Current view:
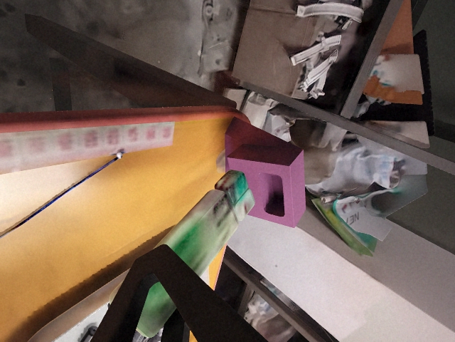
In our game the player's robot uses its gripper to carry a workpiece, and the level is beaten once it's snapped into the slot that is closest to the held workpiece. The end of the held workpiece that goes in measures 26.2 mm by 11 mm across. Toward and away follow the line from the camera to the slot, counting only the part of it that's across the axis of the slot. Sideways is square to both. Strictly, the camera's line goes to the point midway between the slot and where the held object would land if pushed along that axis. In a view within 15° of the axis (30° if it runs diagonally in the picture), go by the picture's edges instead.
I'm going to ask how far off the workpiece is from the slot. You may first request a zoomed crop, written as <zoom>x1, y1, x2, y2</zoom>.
<zoom>120, 72, 390, 342</zoom>
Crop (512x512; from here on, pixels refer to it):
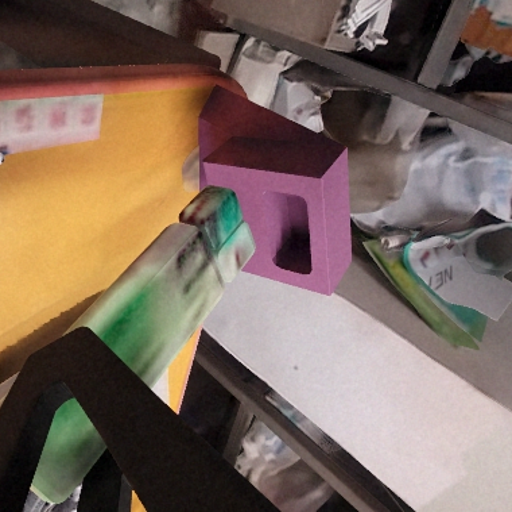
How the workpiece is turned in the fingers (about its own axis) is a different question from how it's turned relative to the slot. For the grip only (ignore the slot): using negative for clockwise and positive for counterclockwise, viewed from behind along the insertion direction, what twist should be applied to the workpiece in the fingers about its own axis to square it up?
3°
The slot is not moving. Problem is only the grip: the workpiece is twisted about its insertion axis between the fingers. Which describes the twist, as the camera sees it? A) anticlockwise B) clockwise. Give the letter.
B
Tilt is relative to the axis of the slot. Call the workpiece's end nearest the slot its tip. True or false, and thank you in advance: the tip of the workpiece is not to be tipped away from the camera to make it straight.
False
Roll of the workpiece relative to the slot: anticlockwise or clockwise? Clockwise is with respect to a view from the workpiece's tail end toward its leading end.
Anticlockwise
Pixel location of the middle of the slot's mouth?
(287, 234)
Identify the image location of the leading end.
(235, 215)
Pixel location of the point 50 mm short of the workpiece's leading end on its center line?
(125, 344)
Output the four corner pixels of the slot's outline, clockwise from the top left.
(261, 189), (306, 196), (313, 277), (271, 266)
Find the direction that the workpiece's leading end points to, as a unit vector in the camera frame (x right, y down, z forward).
[0.58, -0.61, 0.54]
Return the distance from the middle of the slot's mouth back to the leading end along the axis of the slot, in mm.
10.5 mm
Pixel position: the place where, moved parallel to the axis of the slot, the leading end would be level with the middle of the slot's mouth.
(252, 198)
